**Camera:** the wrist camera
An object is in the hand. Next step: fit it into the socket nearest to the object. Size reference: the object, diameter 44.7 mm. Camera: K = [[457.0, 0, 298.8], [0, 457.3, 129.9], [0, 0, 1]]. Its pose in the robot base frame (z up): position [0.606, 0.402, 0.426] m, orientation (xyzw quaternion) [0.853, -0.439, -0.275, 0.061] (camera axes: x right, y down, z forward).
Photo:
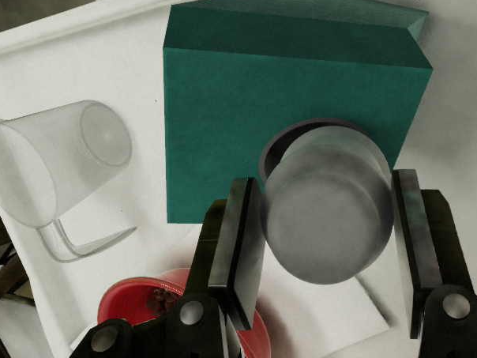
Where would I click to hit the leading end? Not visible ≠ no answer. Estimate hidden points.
[333, 182]

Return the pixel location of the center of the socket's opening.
[317, 163]

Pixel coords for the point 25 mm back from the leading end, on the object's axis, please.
[330, 195]

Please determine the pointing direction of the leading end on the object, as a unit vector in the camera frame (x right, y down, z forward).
[0.12, -0.06, 0.99]

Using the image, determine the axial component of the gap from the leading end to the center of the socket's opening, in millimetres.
17

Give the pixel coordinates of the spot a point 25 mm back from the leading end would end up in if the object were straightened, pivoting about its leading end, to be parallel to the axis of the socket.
[346, 233]

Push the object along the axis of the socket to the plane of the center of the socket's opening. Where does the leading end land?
[326, 153]

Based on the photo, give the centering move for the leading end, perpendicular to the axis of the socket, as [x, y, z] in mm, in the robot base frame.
[-6.4, 0.5, 0.4]

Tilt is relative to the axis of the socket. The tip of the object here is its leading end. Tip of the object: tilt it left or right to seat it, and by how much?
Left by 5.4°

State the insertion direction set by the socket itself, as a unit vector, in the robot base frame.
[0.00, 0.59, -0.81]

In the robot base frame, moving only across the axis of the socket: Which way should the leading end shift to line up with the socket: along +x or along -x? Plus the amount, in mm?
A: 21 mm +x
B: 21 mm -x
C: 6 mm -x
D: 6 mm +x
C

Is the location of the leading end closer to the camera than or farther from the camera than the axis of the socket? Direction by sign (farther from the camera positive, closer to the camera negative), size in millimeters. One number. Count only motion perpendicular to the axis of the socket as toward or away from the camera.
-5

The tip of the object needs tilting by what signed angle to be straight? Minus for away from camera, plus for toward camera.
+38.4°

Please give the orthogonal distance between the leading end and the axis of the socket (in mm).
6
